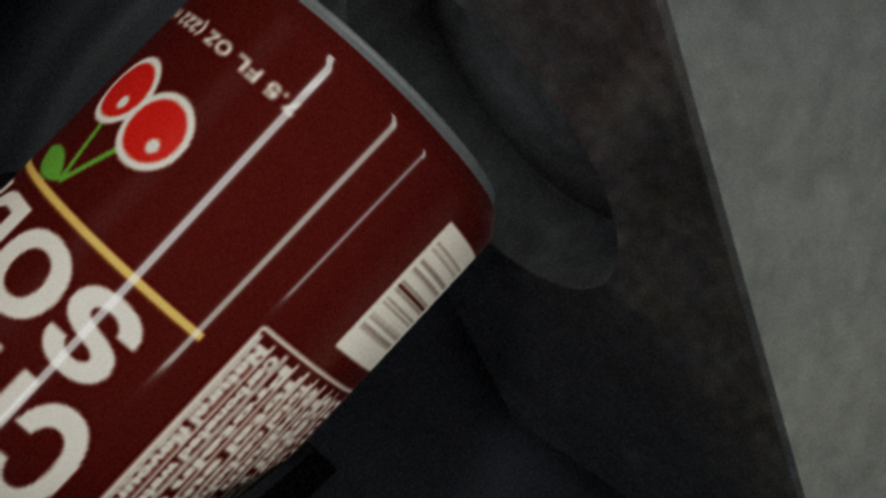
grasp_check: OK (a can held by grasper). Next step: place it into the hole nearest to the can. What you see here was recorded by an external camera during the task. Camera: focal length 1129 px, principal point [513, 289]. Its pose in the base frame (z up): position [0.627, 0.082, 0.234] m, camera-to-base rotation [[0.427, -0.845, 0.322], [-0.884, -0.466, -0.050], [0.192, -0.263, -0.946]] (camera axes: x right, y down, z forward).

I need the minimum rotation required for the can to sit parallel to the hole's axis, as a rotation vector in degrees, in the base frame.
[5, 13, -5]

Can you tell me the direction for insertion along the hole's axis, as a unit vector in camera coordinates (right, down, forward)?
[0.71, -0.63, 0.32]

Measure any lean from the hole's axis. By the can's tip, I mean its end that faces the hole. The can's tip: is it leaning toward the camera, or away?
toward

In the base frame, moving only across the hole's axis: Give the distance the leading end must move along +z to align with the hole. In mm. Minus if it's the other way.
-0.6

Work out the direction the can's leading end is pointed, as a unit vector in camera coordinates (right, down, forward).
[0.67, -0.73, 0.10]

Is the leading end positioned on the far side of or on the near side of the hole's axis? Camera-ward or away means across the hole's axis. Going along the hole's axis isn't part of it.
far side

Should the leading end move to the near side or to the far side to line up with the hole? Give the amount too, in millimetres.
near side, 3.3 mm

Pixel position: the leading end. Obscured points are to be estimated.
[379, 89]

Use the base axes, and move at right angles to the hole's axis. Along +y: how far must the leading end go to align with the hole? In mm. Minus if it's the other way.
-14.8

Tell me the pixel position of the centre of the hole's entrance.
[475, 140]

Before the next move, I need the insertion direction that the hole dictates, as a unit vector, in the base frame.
[0.94, -0.35, 0.00]

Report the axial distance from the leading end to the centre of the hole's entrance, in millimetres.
6.2 mm

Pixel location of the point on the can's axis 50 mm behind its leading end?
[154, 324]

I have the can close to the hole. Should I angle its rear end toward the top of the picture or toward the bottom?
Top

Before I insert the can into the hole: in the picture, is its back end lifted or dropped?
Dropped

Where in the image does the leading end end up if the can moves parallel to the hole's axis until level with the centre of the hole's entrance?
[408, 66]
